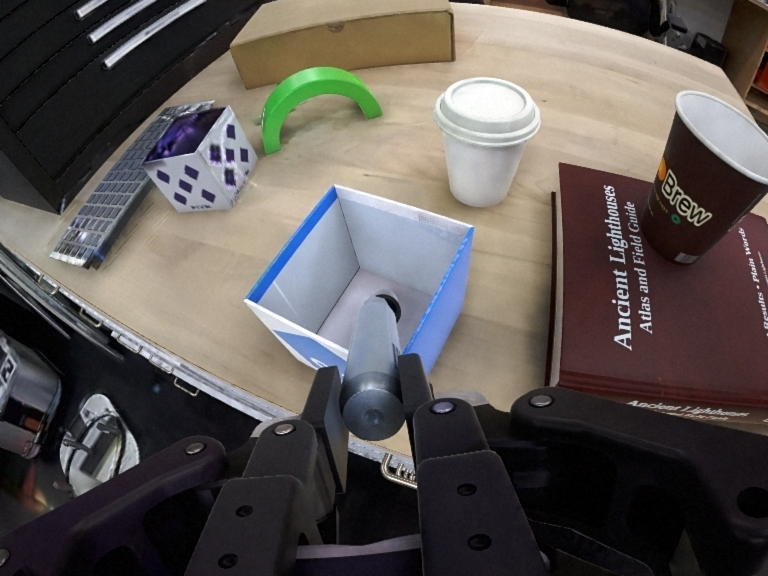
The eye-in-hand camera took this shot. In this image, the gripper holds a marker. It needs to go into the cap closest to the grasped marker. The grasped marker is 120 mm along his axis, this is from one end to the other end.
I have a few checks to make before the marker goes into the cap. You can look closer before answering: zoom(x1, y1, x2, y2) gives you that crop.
zoom(320, 250, 420, 350)
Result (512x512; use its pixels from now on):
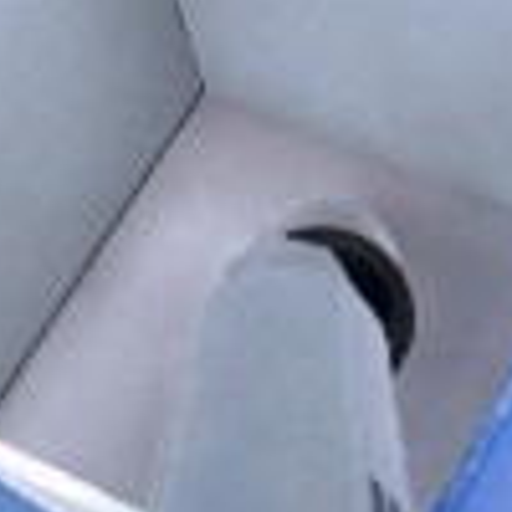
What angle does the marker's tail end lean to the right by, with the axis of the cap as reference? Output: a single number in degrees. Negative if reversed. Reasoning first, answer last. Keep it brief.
Leading end at (286, 305)
50 mm back along its center line: (282, 453)
If it were straight, that would be at (273, 409)
The difference has a component of 8.7 px to the right
At about 11.43 px/mm, that's 8.7 / 11.43 = 0.8 mm
Its tail end leans asin(0.8 / 50) = 1° that way, so its leading end points to the left
So: 1
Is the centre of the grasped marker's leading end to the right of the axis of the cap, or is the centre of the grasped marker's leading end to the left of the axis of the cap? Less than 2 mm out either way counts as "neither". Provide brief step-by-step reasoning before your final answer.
Leading end at (286, 305), cap at (321, 320)
Gap along the axis ≈ 7.7 mm
Pushed straight in, it lands at (287, 293)
Its miss has a component of 33.1 px to the left
Scale that way ≈ 8.54 px/mm
Offset = 33.1 / 8.54 = 3.9 mm
So: left
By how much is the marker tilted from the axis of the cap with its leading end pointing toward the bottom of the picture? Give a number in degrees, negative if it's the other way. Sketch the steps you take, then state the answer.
Leading end at (286, 305)
50 mm back along its center line: (282, 453)
If it were straight, that would be at (273, 409)
The difference has a component of 44.9 px toward the bottom of the picture
At about 11.06 px/mm, that's 44.9 / 11.06 = 4.1 mm
Its tail end leans asin(4.1 / 50) = 5° that way, so its leading end points toward the top of the picture
So: -5
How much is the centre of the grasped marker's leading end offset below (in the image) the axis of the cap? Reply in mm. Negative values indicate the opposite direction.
-3.2
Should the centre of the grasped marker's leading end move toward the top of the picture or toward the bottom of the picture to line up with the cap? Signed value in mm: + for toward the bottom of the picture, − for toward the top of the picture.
3.2
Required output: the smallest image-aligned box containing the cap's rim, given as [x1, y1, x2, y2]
[245, 245, 395, 393]
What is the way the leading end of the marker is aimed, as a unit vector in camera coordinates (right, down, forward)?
[-0.01, -0.20, 0.98]
